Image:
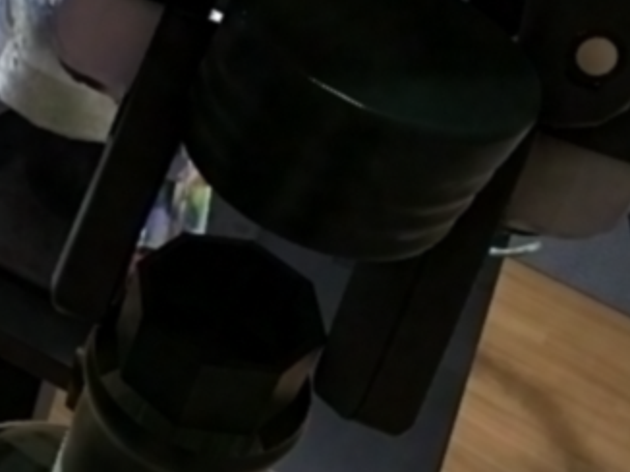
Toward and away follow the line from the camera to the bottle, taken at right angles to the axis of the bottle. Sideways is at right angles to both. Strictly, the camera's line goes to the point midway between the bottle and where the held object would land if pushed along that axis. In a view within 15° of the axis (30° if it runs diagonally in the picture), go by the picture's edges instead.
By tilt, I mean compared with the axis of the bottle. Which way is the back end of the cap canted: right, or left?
It's canted right.
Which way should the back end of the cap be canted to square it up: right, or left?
It should be canted left.
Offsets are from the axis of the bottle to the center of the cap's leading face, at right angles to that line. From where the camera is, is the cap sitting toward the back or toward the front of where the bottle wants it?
front
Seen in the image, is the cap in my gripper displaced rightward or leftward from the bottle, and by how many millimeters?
Rightward, 2.2 mm
